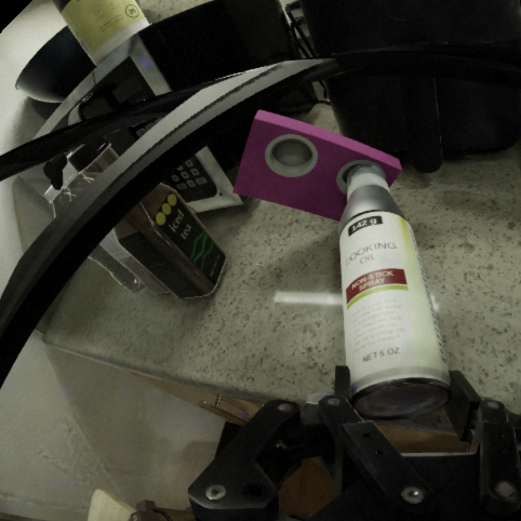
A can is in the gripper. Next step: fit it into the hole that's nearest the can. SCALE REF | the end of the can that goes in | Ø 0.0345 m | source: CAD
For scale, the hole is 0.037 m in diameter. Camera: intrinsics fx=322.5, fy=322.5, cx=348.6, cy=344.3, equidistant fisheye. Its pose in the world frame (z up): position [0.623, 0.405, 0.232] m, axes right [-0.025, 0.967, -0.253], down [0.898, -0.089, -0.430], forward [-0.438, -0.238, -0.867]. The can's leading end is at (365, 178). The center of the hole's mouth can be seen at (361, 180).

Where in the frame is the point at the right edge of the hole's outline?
(381, 178)
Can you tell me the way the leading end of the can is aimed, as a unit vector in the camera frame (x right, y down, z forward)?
[-0.05, -0.86, 0.51]
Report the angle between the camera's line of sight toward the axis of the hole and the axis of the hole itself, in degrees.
34
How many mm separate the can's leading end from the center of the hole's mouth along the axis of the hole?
1 mm
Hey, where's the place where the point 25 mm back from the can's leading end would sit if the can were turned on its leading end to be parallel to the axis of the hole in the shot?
(367, 194)
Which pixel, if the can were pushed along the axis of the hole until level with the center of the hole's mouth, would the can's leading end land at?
(365, 178)
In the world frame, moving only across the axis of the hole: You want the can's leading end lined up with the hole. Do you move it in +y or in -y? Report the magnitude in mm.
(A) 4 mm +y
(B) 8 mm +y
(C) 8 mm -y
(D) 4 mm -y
D
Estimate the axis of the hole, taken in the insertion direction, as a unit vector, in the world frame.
[-1.00, -0.07, 0.00]
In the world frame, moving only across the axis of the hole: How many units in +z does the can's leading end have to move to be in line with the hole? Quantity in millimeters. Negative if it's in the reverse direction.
-1
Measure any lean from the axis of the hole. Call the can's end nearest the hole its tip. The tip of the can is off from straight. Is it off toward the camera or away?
away
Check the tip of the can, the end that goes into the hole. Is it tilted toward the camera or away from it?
Away from it
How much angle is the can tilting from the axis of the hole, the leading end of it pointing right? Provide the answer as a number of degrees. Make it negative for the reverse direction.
-1
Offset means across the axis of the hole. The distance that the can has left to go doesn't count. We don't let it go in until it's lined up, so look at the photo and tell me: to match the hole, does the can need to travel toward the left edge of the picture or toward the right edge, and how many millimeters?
Toward the left edge, 4 mm
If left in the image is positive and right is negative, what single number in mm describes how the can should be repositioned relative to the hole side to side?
+4 mm
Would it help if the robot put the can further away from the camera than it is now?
Yes
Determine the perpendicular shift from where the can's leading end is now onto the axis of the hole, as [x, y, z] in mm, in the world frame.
[0.3, -3.7, -1.4]
